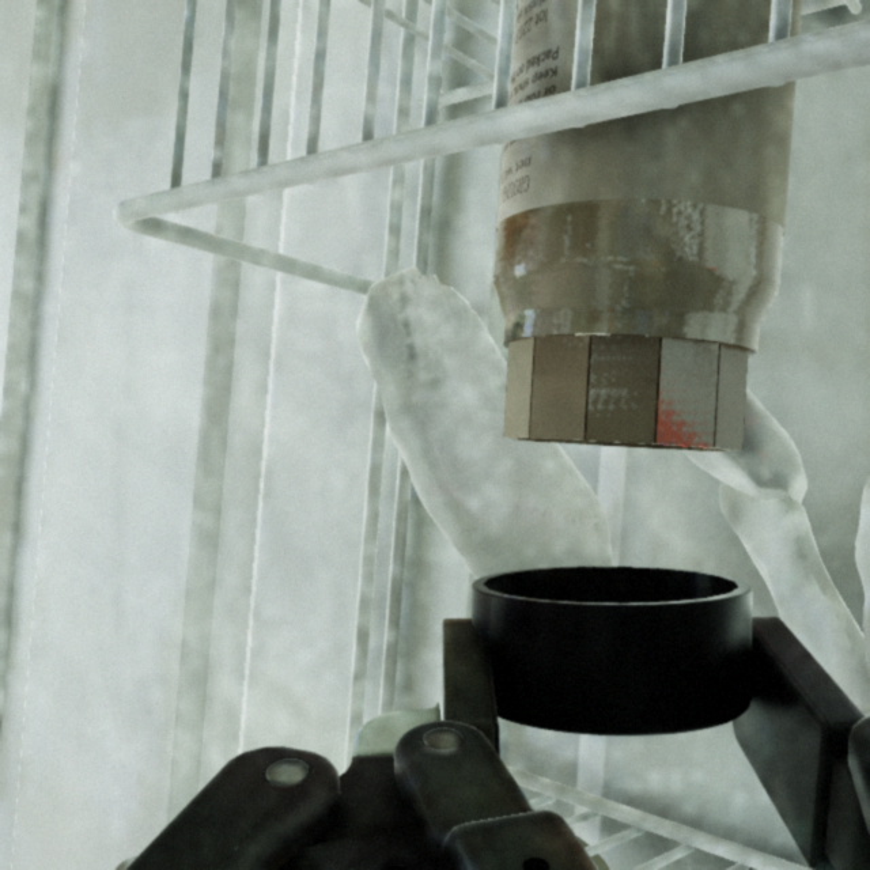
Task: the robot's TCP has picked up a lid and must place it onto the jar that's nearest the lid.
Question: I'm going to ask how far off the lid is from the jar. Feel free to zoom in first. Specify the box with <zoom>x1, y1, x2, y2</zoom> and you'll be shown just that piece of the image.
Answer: <zoom>390, 360, 810, 780</zoom>
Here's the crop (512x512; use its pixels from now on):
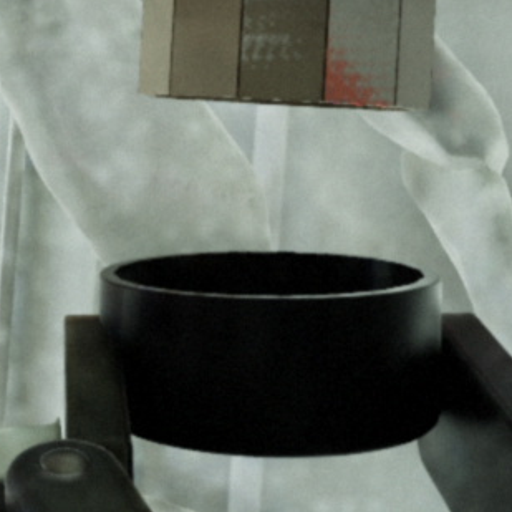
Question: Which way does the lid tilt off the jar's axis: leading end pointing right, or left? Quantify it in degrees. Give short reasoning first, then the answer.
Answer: Leading end at (265, 271)
10 mm back along its center line: (266, 346)
If it were straight, that would be at (260, 345)
The difference has a component of 6.0 px right
At about 7.61 px/mm, that's 6.0 / 7.61 = 0.8 mm
Its tail end leans asin(0.8 / 10) = 5° that way, so its leading end points left
=> Left, 5°
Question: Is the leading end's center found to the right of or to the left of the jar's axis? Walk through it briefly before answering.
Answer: Leading end at (265, 271), jar at (281, 104)
Gap along the axis ≈ 22.5 mm
Pushed straight on, it lands at (276, 103)
Its miss has a component of 4.9 px left
Scale that way ≈ 7.52 px/mm
Offset = 4.9 / 7.52 = 0.7 mm
=> Left
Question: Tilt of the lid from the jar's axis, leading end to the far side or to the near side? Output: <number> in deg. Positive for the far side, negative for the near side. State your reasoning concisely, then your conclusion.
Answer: If it were straight, the lid would be seen about 97° from end-on
It's seen about 98° from end-on
Its tail end leans 98 - 97 = 1° to the far side, so its leading end points to the near side
=> -1
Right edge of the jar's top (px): (430, 113)
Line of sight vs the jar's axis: 89°
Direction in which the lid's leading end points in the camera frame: [-0.02, -1.00, 0.01]
